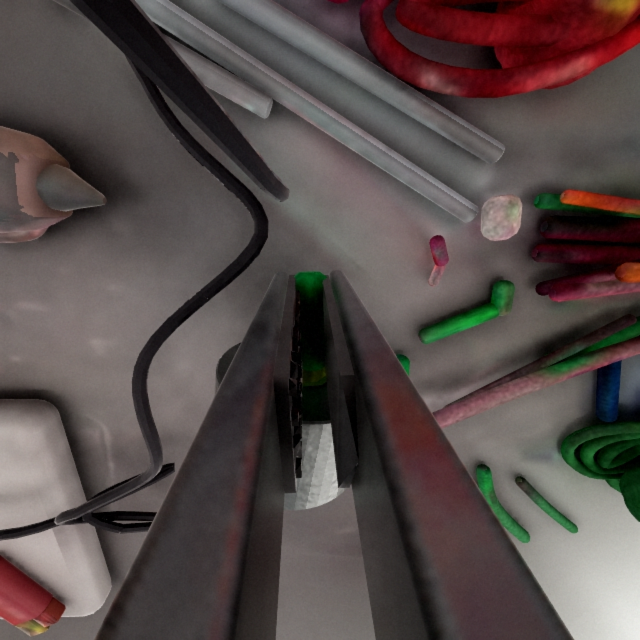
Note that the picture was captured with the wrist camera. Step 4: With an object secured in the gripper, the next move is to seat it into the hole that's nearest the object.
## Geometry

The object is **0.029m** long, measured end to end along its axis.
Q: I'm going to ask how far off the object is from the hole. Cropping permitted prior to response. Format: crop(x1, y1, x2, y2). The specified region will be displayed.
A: crop(210, 250, 430, 470)
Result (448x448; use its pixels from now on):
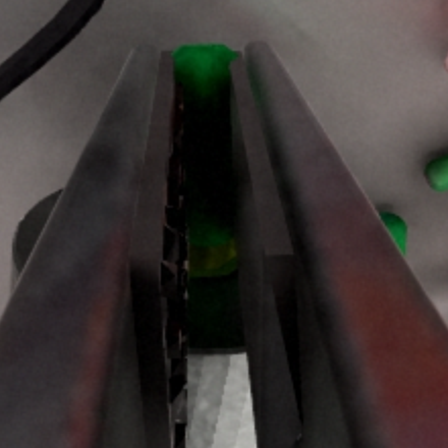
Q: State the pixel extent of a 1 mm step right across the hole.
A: 6.4
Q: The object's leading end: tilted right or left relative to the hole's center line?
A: Right
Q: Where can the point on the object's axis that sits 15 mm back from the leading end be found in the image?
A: (205, 140)
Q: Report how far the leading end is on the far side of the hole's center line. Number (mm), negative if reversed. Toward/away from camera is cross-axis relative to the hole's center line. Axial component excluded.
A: -3.0
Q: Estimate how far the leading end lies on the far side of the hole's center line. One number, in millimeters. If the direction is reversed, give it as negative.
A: -3.0
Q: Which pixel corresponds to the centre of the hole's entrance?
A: (183, 240)
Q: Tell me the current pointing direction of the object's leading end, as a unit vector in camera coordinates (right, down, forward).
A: [0.03, 0.98, 0.21]
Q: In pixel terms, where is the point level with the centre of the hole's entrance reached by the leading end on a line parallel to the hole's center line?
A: (205, 254)
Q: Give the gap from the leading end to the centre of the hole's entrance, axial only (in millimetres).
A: 2.7
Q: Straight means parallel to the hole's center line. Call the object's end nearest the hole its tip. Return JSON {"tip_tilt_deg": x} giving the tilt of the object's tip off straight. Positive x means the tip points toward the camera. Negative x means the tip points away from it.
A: {"tip_tilt_deg": 7.4}
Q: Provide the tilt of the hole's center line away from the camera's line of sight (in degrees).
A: 60.5
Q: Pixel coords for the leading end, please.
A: (208, 238)
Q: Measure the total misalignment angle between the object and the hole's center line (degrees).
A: 13.4
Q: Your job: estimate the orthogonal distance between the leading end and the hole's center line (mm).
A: 4.7
